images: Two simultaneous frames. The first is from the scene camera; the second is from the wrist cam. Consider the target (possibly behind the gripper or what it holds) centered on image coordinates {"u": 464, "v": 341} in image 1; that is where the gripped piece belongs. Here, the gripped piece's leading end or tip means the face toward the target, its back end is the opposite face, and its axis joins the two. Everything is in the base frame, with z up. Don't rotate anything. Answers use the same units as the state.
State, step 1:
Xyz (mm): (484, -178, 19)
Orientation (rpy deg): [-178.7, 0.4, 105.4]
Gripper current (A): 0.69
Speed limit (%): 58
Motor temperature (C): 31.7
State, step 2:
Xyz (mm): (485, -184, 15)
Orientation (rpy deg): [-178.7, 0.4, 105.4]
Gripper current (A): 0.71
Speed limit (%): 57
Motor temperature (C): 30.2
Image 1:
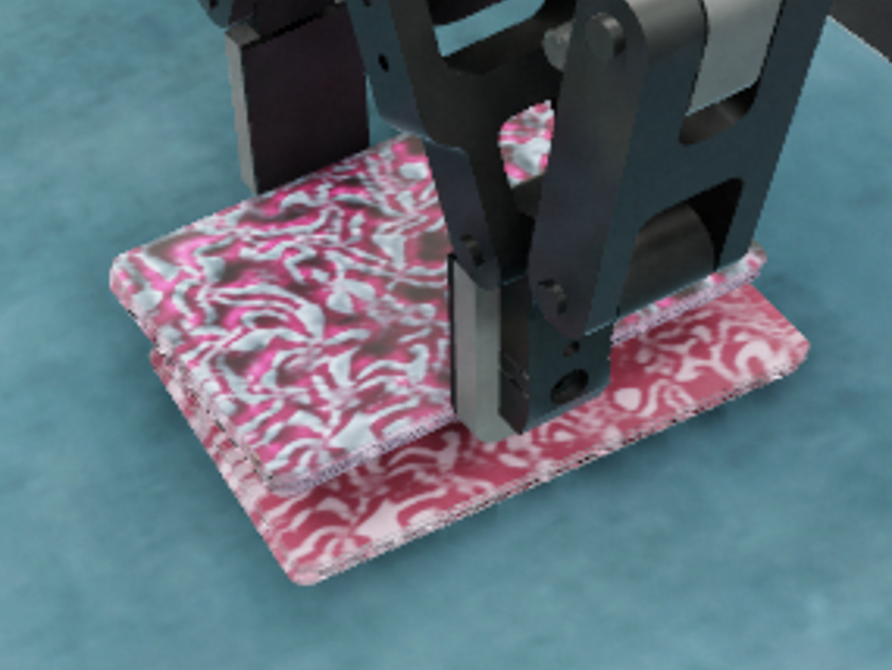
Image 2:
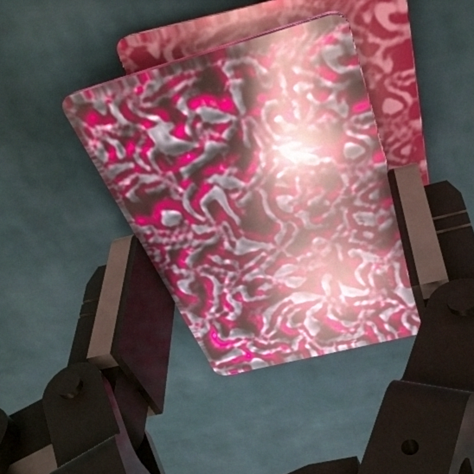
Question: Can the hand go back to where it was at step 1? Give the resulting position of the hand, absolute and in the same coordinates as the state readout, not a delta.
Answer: (484, -178, 19)
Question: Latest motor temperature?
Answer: 30.2 C
